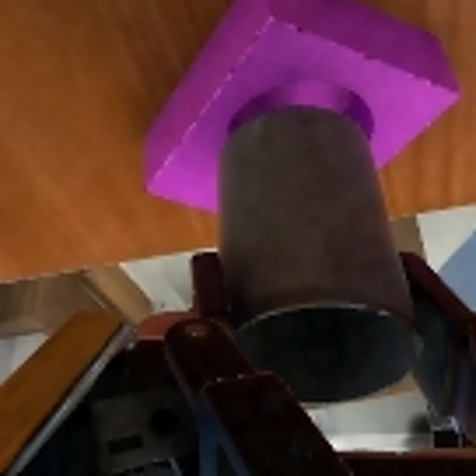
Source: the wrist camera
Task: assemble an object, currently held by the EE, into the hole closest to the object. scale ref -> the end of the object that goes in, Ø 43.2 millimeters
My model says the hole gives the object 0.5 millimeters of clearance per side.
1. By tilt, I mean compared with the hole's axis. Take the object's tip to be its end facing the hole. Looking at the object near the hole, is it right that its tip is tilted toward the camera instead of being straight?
No
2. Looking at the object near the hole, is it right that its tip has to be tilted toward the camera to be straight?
Yes
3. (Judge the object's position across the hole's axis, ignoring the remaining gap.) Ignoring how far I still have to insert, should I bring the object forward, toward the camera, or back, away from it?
I should bring it back.
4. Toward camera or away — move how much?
5 mm away from the camera.
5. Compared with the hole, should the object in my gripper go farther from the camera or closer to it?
It should go farther from the camera.
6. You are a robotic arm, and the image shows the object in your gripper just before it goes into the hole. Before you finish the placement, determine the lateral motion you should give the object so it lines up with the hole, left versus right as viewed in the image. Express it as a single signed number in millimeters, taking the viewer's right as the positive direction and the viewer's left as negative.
+3 mm
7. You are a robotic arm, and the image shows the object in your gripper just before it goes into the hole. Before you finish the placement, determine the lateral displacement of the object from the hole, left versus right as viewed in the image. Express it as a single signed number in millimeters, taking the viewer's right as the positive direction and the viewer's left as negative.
-3 mm
